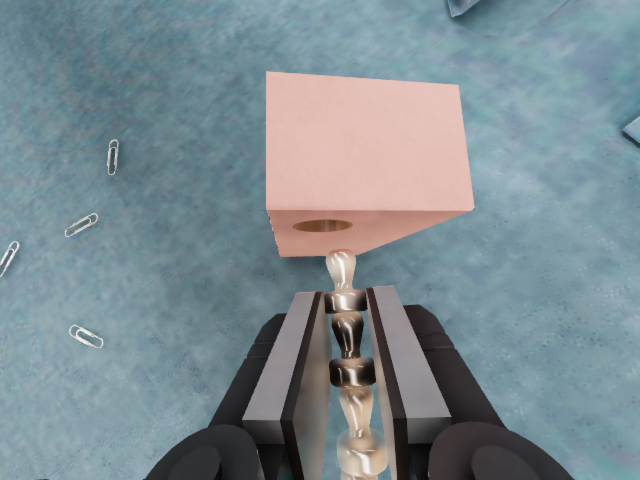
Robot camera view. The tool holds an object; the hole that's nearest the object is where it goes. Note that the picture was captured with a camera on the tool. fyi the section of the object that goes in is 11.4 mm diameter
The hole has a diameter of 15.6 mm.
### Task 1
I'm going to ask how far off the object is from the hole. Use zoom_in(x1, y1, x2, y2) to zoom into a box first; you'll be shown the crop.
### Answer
zoom_in(250, 160, 480, 390)
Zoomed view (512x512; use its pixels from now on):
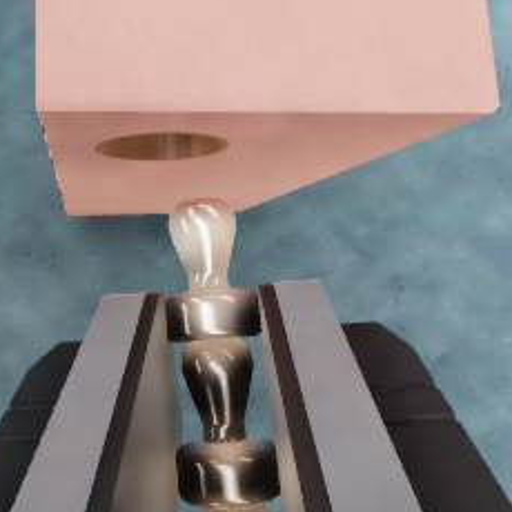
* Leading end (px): [199, 201]
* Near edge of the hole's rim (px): [159, 133]
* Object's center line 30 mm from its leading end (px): [228, 464]
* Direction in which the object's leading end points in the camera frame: [-0.08, -0.96, 0.27]
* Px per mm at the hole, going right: 7.8
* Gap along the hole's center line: 7 mm
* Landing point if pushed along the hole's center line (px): [197, 146]
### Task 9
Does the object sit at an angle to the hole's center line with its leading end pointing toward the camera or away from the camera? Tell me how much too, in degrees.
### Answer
Away, 6°
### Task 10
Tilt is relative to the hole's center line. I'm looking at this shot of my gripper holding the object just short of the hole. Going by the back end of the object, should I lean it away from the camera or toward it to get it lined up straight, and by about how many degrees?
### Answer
Away from the camera, 6°
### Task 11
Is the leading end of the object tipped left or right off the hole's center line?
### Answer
Left
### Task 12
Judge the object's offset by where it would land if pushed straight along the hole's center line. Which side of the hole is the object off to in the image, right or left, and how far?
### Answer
Right, 5 mm
